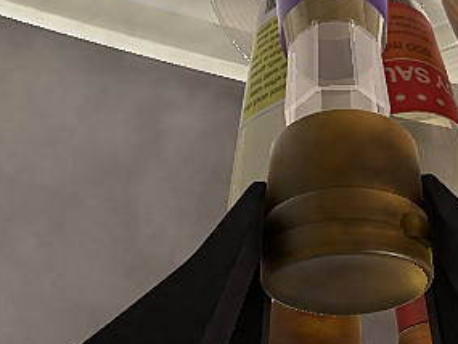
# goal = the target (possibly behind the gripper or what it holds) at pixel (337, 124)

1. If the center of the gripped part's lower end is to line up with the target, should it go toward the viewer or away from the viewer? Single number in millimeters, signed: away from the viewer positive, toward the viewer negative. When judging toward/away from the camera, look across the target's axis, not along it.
+4.2
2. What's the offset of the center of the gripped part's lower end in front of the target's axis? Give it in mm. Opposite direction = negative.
+4.2
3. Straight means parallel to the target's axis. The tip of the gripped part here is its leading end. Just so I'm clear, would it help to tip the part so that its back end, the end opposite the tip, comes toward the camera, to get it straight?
Yes
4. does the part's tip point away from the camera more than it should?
no
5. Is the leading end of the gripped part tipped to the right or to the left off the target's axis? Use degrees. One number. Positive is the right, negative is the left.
+1
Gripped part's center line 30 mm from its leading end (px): (346, 274)
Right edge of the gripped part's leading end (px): (416, 153)
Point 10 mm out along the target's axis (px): (339, 153)
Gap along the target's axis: 14.9 mm
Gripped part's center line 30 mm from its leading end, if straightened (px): (349, 270)
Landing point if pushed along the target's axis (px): (341, 112)
